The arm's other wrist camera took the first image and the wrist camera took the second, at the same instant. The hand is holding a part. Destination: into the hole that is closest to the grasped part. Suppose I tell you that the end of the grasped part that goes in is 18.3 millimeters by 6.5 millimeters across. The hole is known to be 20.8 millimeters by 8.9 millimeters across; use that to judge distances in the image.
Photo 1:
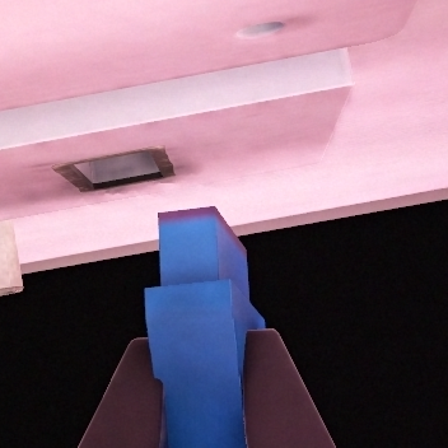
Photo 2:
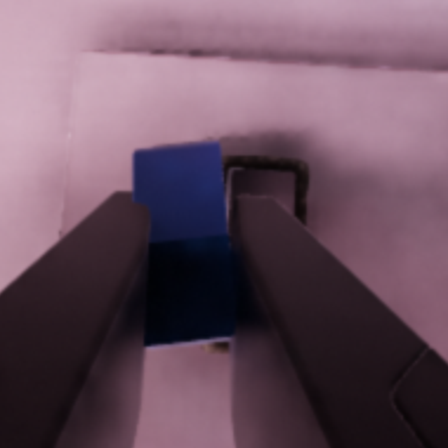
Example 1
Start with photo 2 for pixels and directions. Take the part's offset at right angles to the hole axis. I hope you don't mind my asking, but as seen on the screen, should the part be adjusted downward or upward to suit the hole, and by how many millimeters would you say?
Downward, 4 mm
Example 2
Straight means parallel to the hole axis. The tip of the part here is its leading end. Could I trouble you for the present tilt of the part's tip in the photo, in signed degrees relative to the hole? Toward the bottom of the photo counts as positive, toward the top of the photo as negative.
-12.6°
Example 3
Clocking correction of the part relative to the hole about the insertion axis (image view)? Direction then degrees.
CW 9.4 deg
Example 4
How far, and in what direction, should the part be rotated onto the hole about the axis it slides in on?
9.4 degrees clockwise
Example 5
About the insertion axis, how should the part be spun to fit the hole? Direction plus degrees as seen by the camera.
CW 9.4°
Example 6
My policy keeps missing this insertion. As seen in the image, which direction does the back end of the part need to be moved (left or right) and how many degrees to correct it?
Left, 5.9 degrees
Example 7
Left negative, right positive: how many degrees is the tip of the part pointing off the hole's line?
-5.9°
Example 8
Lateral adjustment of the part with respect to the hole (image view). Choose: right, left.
Right
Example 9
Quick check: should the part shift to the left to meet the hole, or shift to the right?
It should shift to the right.
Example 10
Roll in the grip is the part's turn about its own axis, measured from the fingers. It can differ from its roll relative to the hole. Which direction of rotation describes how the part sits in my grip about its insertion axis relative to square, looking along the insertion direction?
Counterclockwise
